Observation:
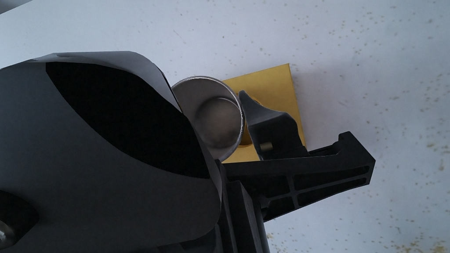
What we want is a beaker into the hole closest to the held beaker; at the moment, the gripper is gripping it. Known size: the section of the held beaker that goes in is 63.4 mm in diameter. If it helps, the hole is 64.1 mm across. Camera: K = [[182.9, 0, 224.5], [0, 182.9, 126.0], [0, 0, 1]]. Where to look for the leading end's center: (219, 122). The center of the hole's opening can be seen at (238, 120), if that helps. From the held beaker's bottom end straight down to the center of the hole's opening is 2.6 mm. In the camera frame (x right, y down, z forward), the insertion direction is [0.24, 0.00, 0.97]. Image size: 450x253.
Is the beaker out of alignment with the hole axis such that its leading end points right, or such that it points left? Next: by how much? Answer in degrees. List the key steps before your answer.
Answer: Leading end at (219, 122)
50 mm back along its center line: (208, 122)
If it were straight, that would be at (205, 120)
The difference has a component of 3.5 px right
At about 1.03 px/mm, that's 3.5 / 1.03 = 3.4 mm
Its tail end leans asin(3.4 / 50) = 4° that way, so its leading end points left
=> Left, 4°
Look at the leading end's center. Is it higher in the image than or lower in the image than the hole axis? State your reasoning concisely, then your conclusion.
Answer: Leading end at (219, 122), hole at (238, 120)
Gap along the axis ≈ 2.6 mm
Pushed straight in, it lands at (220, 122)
Its miss has a component of 1.7 px down in the image
Scale that way ≈ 0.85 px/mm
Offset = 1.7 / 0.85 = 2.0 mm
=> Lower
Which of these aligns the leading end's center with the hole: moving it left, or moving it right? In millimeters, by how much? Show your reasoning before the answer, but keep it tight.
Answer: Leading end at (219, 122), hole at (238, 120)
Gap along the axis ≈ 2.6 mm
Pushed straight in, it lands at (220, 122)
Its miss has a component of 18.4 px left
Scale that way ≈ 0.83 px/mm
Offset = 18.4 / 0.83 = 22.2 mm
=> Right, 22.2 mm
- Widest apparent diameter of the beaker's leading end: 51 px
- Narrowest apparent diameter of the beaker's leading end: 50 px
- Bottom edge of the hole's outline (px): (238, 148)
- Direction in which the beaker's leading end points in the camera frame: [0.17, -0.02, 0.98]
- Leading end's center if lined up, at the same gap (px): (238, 120)
